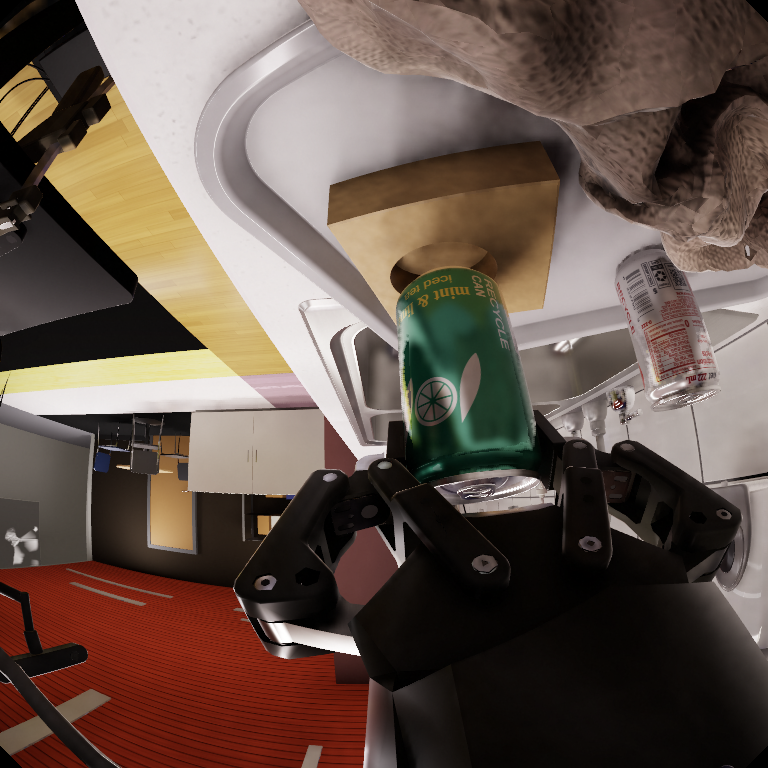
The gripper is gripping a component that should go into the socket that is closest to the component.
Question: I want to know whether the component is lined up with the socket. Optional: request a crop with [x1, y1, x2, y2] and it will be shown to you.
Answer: [320, 120, 740, 540]
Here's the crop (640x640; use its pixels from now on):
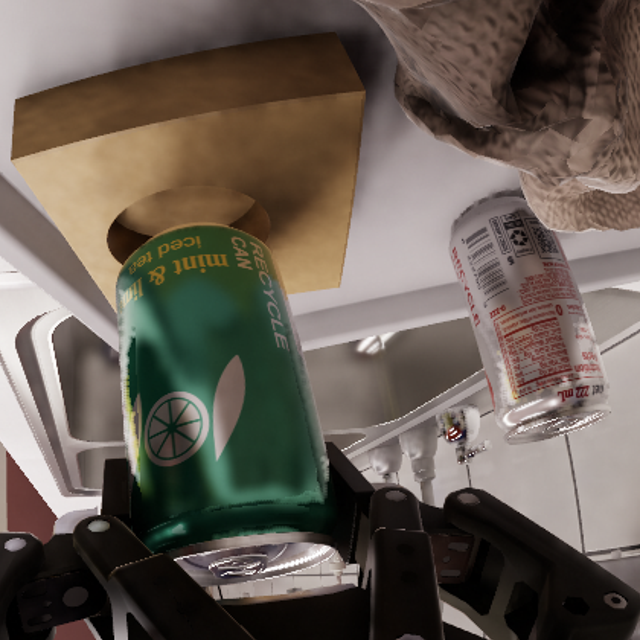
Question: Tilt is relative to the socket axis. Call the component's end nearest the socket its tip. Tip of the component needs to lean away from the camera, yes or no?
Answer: No
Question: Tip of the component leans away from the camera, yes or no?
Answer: Yes
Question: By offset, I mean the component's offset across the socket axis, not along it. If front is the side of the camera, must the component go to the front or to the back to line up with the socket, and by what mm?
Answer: To the front, 3 mm.
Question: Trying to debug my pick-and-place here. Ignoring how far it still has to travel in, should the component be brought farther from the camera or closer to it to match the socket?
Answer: Closer
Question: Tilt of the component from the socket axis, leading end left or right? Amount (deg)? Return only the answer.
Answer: left, 2 deg
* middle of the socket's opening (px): x=189, y=237
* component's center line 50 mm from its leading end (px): x=216, y=390
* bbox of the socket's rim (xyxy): [106, 185, 270, 278]
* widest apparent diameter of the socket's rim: 164 px
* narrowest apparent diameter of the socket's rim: 91 px
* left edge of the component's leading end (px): x=129, y=278
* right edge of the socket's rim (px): x=270, y=228
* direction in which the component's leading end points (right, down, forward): [-0.03, -0.88, 0.48]
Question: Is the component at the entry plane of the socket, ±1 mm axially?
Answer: no
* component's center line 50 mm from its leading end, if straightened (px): x=211, y=402
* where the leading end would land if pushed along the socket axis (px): x=190, y=241
